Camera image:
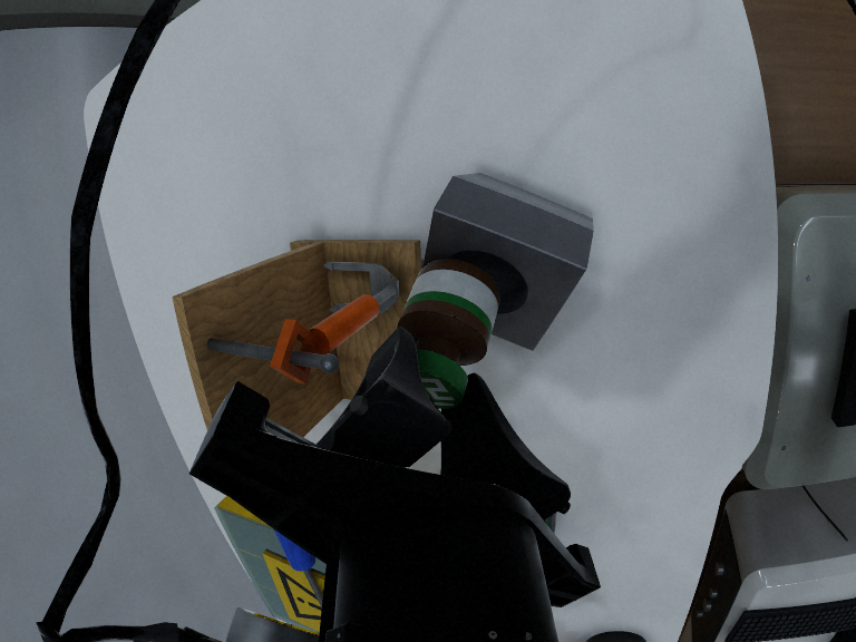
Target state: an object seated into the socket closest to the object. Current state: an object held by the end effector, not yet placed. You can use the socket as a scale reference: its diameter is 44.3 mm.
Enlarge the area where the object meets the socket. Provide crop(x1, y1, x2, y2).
crop(360, 190, 610, 440)
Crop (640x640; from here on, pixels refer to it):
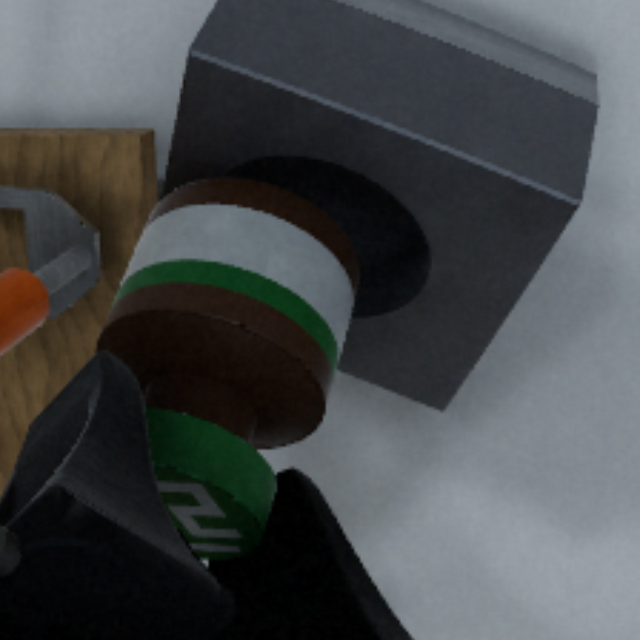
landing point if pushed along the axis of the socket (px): (260, 235)
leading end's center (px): (254, 250)
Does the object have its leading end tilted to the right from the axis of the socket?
no
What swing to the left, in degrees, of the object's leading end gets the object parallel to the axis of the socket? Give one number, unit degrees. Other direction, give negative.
-4.1
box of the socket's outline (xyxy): [207, 155, 430, 317]
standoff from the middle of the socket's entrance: 4.1 mm
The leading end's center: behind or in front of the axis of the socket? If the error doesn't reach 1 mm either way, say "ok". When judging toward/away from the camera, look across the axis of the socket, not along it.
behind
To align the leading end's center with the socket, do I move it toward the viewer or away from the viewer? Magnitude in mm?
4.8 mm toward
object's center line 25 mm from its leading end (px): (219, 354)
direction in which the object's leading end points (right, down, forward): [0.29, -0.79, 0.55]
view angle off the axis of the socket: 50.6°
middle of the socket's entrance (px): (316, 242)
